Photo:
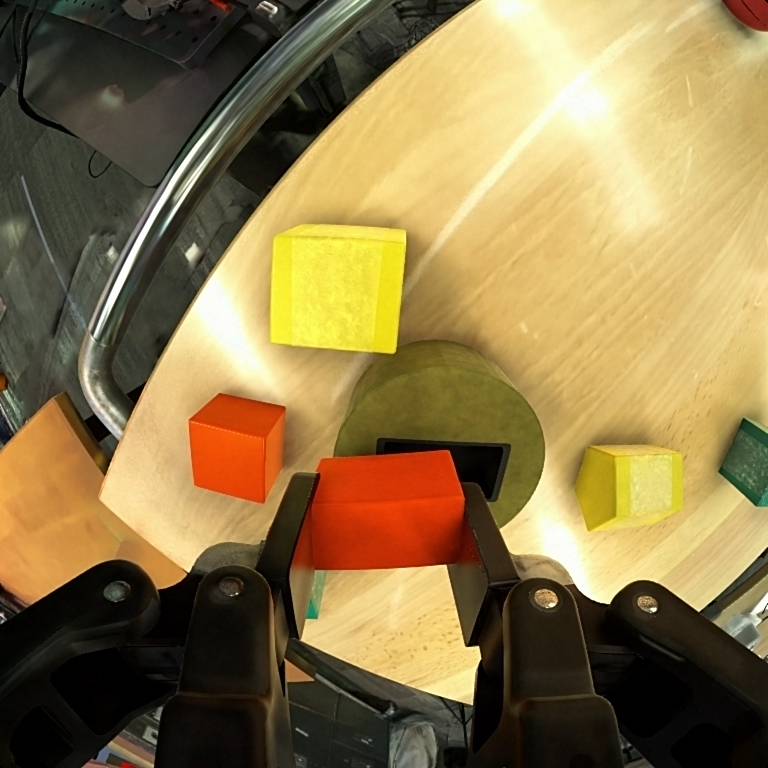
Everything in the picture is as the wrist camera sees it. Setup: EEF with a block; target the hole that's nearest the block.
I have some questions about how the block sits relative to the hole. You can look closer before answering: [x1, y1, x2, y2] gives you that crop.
[230, 300, 650, 720]
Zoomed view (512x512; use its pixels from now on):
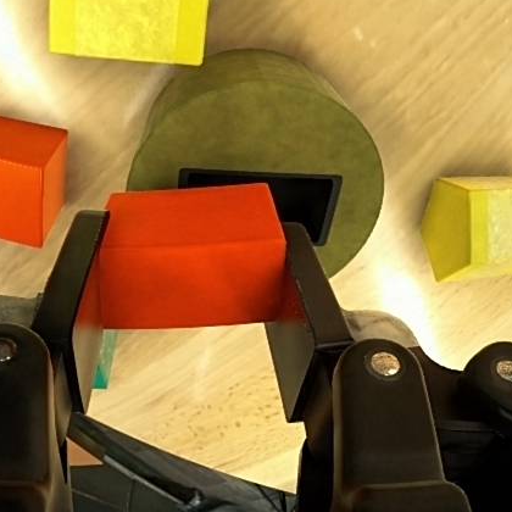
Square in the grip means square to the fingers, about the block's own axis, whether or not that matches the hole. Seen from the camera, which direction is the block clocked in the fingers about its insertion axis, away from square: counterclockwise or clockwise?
counterclockwise
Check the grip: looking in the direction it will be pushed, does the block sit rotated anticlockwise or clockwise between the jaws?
It sits rotated anticlockwise between the jaws.
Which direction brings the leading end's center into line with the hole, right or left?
Right
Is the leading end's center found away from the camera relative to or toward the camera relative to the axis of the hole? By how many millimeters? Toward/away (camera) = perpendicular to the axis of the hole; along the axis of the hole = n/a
Toward, 6 mm
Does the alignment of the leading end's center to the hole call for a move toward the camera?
No
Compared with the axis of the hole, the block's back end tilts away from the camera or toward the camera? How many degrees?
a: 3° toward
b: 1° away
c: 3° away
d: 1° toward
a
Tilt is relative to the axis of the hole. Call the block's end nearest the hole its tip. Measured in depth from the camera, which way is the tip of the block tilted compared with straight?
Away from the camera
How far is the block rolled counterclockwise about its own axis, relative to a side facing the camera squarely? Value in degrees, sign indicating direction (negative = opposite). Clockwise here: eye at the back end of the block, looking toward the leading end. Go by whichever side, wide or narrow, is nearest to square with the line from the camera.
+6
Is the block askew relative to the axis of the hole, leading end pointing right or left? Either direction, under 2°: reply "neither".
neither
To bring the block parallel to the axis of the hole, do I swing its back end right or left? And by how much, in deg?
Left, 1°
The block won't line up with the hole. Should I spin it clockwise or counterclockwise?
Spin it 8° clockwise.
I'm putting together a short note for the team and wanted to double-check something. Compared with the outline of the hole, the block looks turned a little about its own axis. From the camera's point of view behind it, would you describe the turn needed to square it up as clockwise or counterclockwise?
Clockwise
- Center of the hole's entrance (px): (258, 210)
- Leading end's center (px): (191, 220)
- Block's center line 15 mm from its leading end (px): (190, 257)
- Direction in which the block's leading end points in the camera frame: [0.02, -0.28, 0.96]
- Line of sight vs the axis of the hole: 34°
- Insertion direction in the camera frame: [0.04, -0.33, 0.94]
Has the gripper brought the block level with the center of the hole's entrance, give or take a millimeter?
No
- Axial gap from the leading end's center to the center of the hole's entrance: 12 mm
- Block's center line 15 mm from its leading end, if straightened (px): (189, 260)
